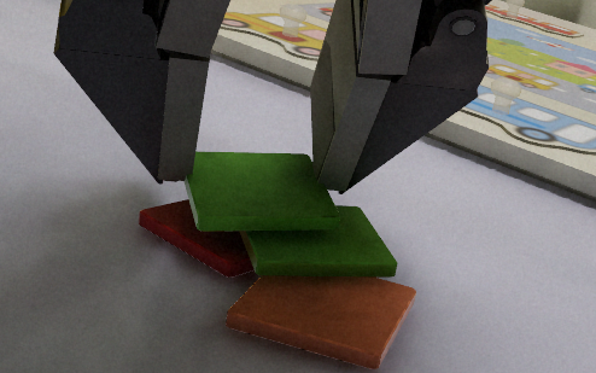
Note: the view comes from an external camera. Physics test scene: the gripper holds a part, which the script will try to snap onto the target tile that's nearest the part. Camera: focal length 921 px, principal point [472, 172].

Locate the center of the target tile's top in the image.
[314, 230]
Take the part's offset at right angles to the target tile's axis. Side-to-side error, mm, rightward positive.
-11.5 mm
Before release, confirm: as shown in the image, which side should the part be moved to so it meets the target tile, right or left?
Right
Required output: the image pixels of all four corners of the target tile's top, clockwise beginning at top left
[233, 199], [360, 205], [400, 263], [258, 261]
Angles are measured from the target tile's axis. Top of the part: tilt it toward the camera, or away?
Away
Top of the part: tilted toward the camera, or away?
Toward
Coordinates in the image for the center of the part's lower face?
[257, 196]
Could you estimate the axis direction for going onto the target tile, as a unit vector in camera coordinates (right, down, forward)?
[-0.21, 0.92, 0.32]
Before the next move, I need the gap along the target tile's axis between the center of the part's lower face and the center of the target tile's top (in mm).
2.6 mm
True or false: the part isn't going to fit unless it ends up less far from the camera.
True
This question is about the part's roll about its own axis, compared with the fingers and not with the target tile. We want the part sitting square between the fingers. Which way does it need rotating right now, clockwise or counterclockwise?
It needs rotating clockwise, by 7°.
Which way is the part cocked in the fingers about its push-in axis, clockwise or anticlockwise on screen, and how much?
anticlockwise, 7°
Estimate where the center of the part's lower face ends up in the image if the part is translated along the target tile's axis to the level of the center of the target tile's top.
[255, 208]
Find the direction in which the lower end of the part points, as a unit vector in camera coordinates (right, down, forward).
[-0.21, 0.88, 0.42]
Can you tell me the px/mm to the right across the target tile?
5.4
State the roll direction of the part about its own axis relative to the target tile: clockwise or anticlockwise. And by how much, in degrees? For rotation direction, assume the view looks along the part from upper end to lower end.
anticlockwise, 1°
